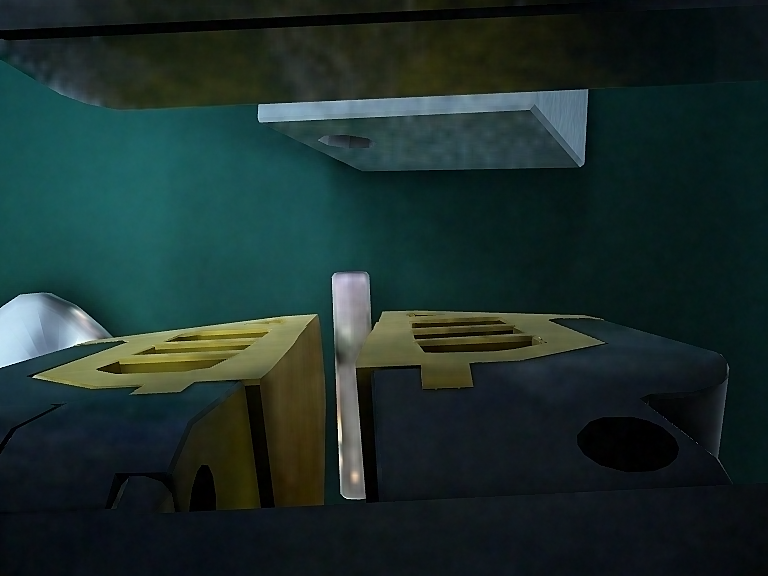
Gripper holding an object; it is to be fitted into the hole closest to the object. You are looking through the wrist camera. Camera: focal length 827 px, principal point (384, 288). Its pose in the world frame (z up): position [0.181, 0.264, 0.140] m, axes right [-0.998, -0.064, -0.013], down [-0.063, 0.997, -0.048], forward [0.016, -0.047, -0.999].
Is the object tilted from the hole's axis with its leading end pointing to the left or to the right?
left
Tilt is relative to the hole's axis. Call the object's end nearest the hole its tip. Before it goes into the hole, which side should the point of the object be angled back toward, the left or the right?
It should be angled back toward the right.
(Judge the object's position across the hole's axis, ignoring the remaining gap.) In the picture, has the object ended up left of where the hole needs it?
No
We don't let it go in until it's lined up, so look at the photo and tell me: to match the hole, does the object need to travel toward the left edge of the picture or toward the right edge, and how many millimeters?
Toward the left edge, 1.7 mm
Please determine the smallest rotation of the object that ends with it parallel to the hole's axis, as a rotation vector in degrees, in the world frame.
[0, 0, -6]
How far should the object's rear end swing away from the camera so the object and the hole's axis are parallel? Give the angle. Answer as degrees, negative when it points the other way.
1
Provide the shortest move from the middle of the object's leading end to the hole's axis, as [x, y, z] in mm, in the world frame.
[1.6, 0.0, 1.8]
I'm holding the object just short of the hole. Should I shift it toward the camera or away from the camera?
I should shift it toward the camera.
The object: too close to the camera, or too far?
Too far
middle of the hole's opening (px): (347, 141)
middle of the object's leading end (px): (350, 272)
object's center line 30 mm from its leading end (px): (358, 475)
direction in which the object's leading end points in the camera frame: [-0.04, -1.00, 0.06]
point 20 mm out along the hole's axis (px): (338, 276)
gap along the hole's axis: 1.92 cm
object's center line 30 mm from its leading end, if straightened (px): (337, 475)
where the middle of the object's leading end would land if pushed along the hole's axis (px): (358, 145)
